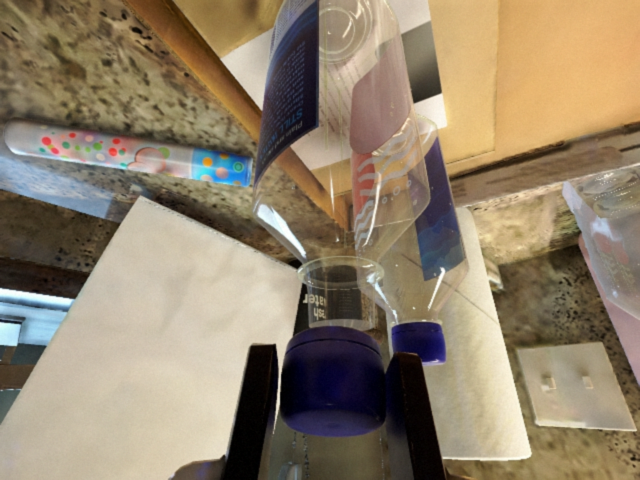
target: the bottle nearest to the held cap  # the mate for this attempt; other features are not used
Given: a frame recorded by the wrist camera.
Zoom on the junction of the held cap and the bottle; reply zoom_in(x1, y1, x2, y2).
zoom_in(260, 290, 420, 450)
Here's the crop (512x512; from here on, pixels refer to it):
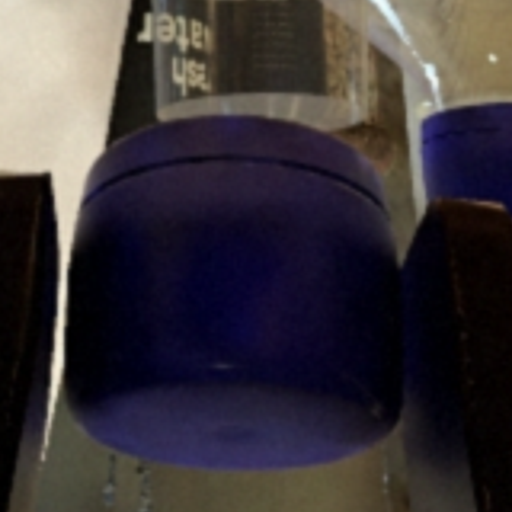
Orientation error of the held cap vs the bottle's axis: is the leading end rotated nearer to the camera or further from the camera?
Further
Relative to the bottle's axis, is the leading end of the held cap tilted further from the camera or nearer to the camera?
Further
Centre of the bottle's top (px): (261, 117)
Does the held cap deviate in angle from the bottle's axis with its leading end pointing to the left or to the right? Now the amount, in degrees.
Right, 1°
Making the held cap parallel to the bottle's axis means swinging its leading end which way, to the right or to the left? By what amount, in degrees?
Left, 1°
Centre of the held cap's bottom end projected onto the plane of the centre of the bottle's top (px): (231, 111)
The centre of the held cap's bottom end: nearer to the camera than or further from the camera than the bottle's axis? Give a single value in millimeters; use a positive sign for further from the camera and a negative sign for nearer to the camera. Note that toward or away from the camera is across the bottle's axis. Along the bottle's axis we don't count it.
-3
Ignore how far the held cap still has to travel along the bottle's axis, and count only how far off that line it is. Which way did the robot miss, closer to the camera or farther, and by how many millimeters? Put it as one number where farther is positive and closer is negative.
-3 mm
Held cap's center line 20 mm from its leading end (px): (232, 407)
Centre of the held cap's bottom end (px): (233, 187)
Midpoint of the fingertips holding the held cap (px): (240, 225)
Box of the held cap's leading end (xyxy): [85, 110, 383, 250]
